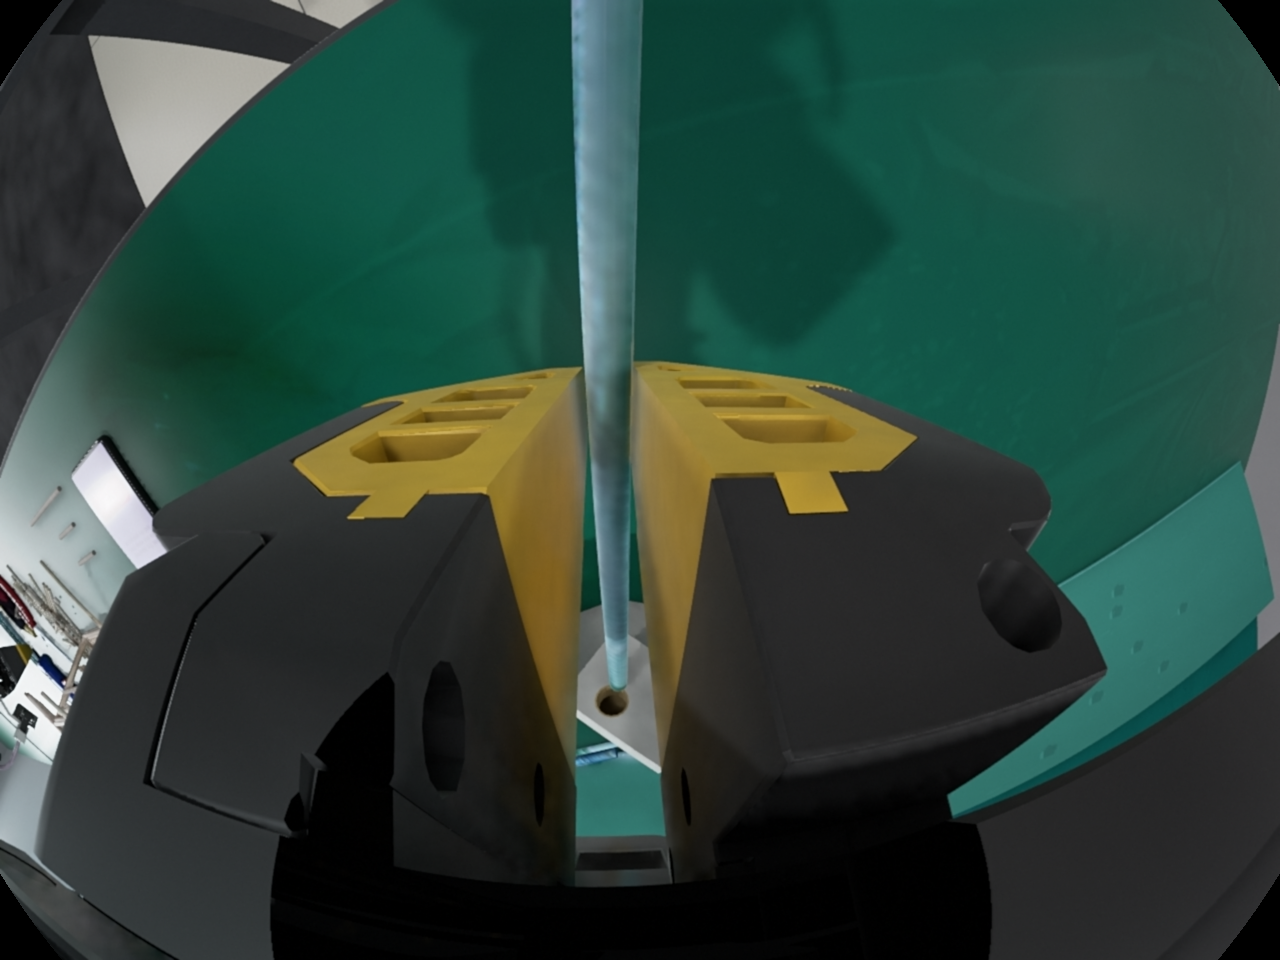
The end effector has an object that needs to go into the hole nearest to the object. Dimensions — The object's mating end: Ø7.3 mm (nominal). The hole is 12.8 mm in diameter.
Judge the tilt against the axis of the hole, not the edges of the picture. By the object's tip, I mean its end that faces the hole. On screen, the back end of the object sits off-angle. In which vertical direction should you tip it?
Down

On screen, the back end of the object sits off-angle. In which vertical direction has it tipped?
Up

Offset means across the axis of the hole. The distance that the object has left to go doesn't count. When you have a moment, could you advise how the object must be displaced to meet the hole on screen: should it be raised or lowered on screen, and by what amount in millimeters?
Lowered, 7.2 mm

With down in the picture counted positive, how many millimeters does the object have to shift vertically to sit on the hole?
7.2 mm

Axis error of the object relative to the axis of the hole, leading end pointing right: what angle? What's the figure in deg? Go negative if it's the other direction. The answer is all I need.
0
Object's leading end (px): (618, 682)
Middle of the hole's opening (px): (611, 701)
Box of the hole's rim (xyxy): [596, 686, 627, 715]
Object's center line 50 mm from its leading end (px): (616, 640)
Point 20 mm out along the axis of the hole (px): (610, 692)
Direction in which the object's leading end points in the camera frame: [-0.03, 0.63, 0.78]
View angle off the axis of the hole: 10°
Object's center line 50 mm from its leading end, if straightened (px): (615, 651)
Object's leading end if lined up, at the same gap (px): (611, 699)
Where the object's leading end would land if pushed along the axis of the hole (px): (618, 684)
